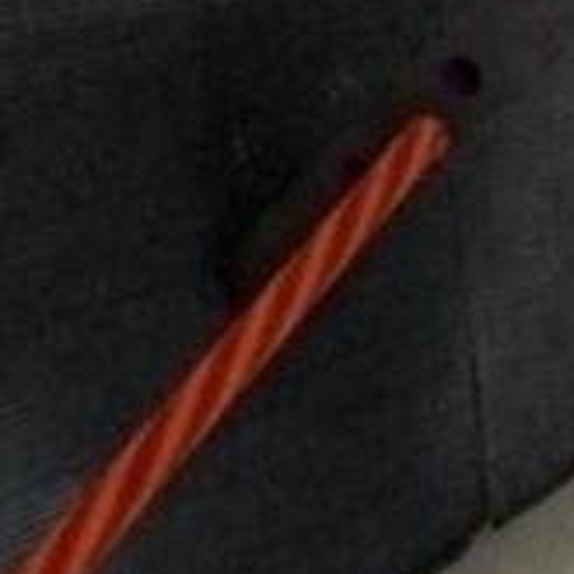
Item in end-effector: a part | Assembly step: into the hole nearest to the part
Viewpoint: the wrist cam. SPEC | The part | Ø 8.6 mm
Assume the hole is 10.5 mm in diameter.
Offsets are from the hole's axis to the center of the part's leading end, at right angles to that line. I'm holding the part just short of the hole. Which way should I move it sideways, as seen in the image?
Left.
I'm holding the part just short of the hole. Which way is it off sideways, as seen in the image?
Right.
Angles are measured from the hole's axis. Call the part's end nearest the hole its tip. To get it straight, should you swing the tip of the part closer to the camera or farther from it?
closer
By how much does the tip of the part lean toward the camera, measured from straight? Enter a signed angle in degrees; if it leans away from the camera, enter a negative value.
-3°
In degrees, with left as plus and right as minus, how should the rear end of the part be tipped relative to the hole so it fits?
+2°
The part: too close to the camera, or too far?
Too close
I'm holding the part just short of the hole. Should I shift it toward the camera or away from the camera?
I should shift it away from the camera.
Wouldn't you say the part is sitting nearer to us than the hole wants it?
Yes
